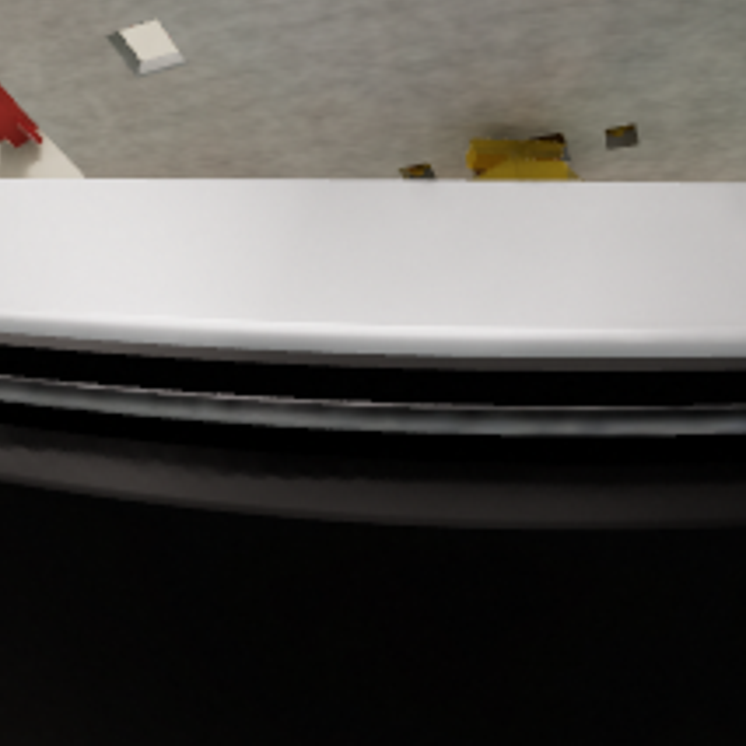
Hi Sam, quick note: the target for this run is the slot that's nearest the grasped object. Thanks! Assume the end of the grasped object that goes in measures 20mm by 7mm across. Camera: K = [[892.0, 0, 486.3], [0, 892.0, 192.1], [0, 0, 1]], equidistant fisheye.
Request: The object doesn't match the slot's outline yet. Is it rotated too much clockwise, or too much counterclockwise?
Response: It's rotated too much clockwise.
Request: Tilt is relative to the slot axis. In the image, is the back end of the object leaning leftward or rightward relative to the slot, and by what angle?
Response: Rightward, 6°
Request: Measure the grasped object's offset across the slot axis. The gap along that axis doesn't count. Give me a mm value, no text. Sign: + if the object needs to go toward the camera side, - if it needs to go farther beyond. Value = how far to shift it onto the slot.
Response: -6
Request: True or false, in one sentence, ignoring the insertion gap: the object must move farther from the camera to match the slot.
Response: True, it must move farther from the camera.
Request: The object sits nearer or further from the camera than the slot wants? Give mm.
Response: Nearer, 6 mm.
